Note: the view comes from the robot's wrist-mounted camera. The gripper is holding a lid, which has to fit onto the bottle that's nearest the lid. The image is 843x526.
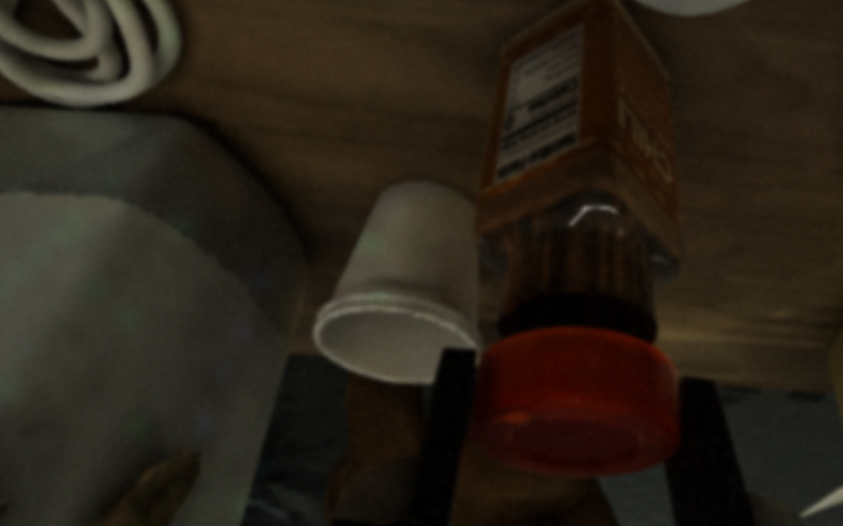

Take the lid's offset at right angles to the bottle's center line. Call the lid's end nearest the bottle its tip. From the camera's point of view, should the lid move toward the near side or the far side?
Toward the near side.

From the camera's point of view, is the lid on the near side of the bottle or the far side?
The far side.

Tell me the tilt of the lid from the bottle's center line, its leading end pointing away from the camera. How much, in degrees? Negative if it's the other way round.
0
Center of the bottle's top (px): (577, 331)
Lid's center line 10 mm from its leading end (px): (575, 420)
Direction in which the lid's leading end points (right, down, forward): [0.04, -0.77, 0.63]
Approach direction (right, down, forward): [0.04, -0.78, 0.63]
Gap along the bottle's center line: 10.3 mm
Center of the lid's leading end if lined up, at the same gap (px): (575, 373)
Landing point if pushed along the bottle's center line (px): (578, 335)
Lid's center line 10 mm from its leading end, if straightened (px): (575, 420)
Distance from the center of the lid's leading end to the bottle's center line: 1.8 mm
